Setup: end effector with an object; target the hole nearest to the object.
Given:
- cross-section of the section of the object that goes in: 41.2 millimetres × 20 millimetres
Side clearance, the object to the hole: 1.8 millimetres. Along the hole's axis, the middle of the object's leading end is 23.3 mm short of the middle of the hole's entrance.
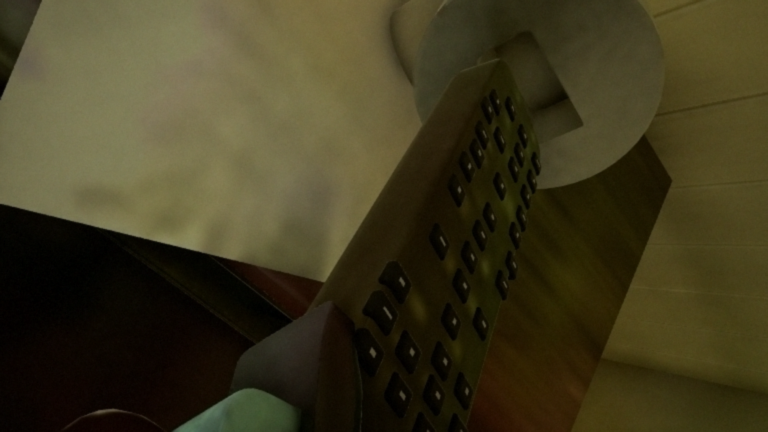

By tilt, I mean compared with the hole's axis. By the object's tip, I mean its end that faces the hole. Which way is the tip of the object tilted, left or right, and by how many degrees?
Right, 5 degrees

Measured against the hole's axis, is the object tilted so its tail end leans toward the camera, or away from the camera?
Away

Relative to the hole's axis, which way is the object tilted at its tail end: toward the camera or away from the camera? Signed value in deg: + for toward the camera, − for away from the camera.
-2

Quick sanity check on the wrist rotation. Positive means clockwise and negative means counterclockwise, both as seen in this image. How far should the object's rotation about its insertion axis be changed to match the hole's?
-9°

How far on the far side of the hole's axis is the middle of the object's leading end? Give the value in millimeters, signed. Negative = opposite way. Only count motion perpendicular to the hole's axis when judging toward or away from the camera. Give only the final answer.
-3
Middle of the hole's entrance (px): (528, 92)
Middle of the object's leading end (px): (501, 110)
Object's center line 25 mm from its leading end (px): (484, 150)
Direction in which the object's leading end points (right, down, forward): [0.37, -0.63, 0.68]
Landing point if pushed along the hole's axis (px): (508, 81)
